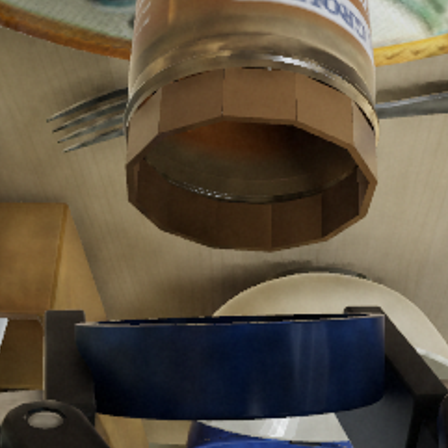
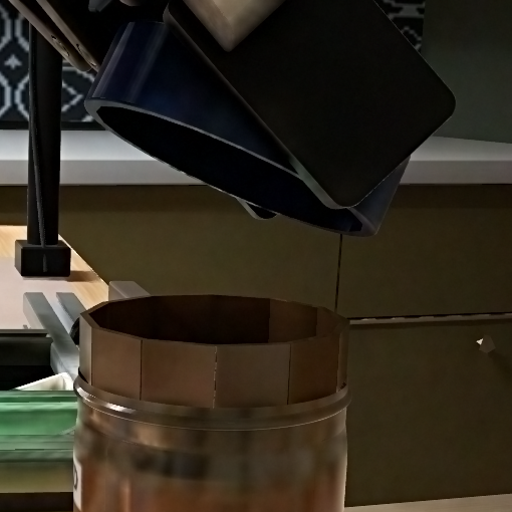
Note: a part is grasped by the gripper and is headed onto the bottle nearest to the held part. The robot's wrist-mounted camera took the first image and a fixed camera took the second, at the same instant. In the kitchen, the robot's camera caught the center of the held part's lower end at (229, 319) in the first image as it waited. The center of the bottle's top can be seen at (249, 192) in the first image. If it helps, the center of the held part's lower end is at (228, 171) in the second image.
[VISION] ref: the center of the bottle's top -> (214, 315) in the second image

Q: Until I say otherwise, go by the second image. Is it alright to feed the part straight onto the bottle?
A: Not yet. Tilt the part's tail end 21.7° left and 13.4° toward the camera, pivoting on its leading end. Move the part 1.1 mm left and 2.2 mm away from the camera. Then push it straight on.
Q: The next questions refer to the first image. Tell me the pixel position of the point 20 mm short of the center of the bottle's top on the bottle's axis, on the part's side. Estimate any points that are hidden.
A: (245, 297)
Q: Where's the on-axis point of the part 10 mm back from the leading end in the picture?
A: (230, 380)
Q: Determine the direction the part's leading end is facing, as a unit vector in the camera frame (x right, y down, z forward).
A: [-0.03, -1.00, 0.04]
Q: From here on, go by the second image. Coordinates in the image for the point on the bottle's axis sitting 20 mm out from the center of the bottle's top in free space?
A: (220, 194)
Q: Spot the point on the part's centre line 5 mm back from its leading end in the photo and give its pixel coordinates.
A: (241, 142)
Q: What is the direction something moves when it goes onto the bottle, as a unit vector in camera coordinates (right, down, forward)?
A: [-0.02, 0.97, 0.25]
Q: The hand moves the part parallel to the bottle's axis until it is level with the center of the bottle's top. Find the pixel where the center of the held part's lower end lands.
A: (220, 318)
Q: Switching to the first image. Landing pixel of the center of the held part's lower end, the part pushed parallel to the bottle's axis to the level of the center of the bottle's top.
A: (235, 193)
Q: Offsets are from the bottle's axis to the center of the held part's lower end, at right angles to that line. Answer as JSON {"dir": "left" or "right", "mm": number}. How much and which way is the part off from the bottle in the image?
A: {"dir": "left", "mm": 2.5}
